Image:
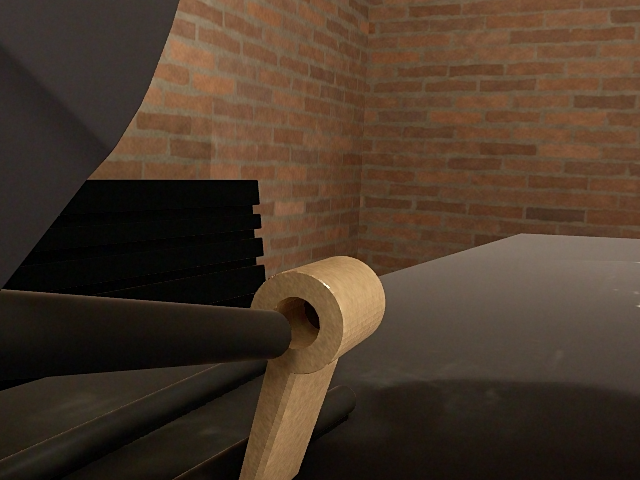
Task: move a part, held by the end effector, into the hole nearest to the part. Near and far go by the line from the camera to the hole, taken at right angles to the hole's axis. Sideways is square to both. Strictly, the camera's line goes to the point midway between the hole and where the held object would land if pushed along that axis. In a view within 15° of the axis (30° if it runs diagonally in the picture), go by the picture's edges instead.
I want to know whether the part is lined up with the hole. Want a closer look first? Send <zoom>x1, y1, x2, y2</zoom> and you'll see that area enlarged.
<zoom>170, 280, 330, 440</zoom>
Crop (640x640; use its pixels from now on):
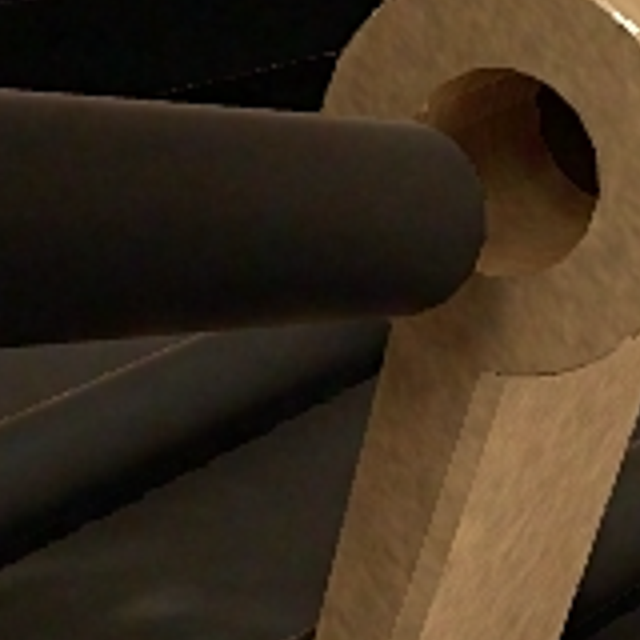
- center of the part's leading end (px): (410, 218)
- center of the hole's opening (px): (500, 172)
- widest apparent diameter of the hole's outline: 216 px
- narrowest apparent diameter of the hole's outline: 189 px
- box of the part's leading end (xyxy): [327, 124, 495, 312]
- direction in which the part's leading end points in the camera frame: [0.36, 0.13, 0.93]
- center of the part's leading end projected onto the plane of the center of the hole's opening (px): (496, 175)
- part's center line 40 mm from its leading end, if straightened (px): (94, 373)

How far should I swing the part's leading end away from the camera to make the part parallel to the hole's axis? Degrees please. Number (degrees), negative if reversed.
-6

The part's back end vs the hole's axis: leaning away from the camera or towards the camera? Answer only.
towards

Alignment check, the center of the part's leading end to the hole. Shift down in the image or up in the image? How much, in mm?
0 mm

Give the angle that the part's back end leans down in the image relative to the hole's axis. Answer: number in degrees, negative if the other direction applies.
-11
